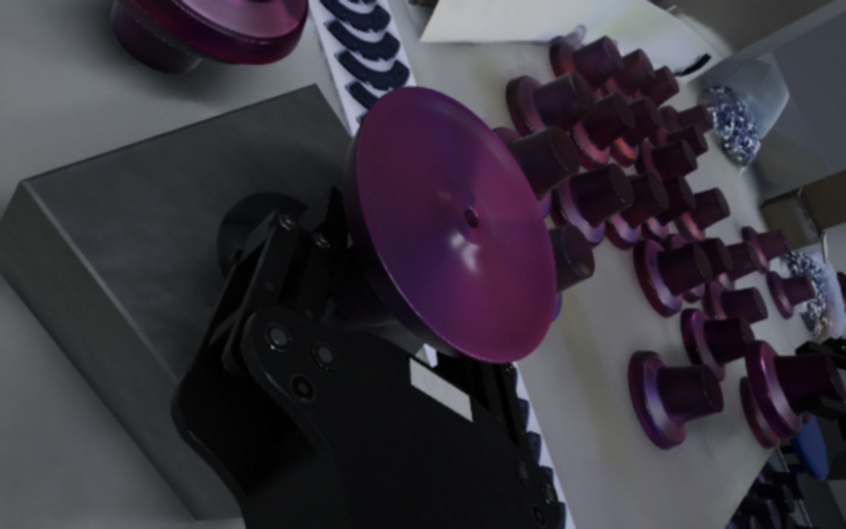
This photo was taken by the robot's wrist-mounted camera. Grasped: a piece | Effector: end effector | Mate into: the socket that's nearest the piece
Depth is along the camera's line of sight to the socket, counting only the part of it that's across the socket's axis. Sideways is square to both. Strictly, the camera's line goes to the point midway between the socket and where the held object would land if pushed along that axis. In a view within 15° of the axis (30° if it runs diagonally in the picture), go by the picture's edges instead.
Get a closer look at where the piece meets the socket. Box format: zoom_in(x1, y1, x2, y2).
zoom_in(110, 99, 540, 529)
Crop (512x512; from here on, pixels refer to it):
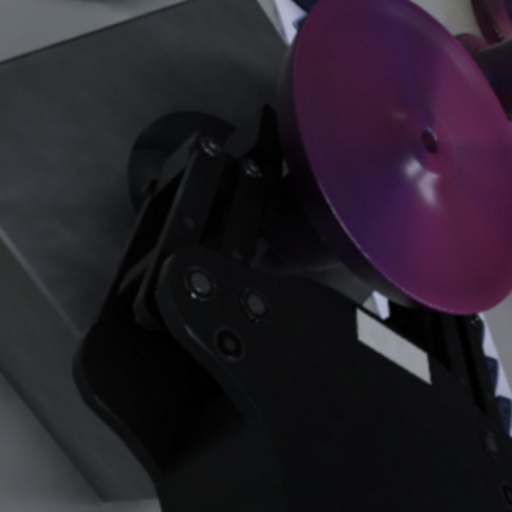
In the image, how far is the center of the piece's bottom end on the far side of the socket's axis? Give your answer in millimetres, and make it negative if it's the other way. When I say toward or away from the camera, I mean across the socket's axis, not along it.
11.5
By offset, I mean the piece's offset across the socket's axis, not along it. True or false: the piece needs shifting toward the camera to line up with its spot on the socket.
True
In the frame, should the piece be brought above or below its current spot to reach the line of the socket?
Above
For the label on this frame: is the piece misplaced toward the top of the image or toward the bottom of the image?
Bottom
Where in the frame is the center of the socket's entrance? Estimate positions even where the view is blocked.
(210, 189)
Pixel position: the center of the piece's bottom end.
(303, 206)
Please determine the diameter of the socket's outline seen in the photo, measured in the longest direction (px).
173 px
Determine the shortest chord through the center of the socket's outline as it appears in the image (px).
139 px
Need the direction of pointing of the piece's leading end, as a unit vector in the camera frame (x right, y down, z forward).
[-0.70, 0.33, 0.64]
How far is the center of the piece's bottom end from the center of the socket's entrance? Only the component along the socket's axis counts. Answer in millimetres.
16.0 mm
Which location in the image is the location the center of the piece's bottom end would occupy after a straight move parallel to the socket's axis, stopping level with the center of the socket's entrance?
(269, 224)
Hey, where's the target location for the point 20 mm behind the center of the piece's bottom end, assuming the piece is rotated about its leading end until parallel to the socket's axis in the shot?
(351, 180)
